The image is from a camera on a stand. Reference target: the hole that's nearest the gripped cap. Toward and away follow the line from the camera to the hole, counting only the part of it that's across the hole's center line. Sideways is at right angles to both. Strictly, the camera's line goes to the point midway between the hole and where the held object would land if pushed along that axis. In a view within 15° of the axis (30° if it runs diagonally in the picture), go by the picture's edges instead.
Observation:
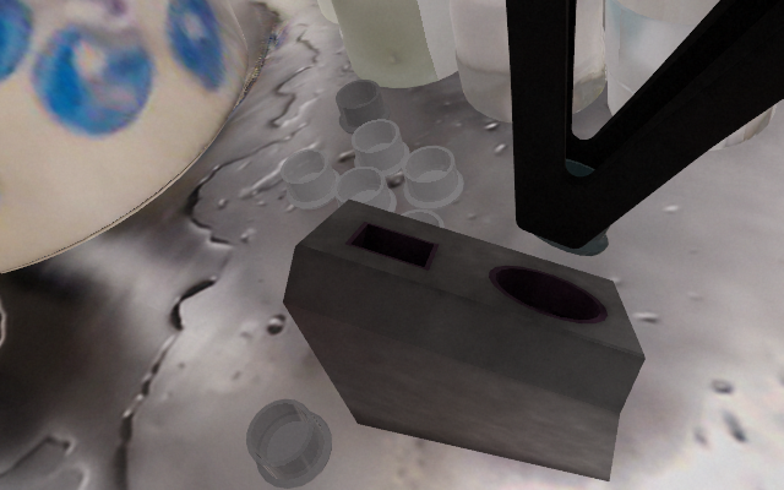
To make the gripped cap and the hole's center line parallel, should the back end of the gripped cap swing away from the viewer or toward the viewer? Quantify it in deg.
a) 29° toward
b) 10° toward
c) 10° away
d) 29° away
c

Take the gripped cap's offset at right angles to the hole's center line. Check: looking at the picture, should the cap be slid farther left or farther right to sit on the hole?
Farther right

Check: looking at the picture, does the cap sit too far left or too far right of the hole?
Too far left

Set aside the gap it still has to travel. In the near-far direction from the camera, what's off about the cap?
It's too far from the camera.

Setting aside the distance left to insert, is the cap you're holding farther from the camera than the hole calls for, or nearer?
Farther

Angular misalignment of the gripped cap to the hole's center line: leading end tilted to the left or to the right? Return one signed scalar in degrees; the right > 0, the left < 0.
-8

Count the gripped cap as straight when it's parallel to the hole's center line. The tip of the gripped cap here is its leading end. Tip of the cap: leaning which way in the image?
Left
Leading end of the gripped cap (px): (559, 227)
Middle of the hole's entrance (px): (547, 292)
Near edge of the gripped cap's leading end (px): (550, 246)
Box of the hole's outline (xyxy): [495, 268, 600, 319]
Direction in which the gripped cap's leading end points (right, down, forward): [-0.32, 0.80, 0.51]
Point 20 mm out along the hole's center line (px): (578, 209)
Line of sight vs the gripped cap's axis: 67°
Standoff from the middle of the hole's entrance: 12.8 mm
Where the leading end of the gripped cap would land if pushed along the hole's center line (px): (540, 276)
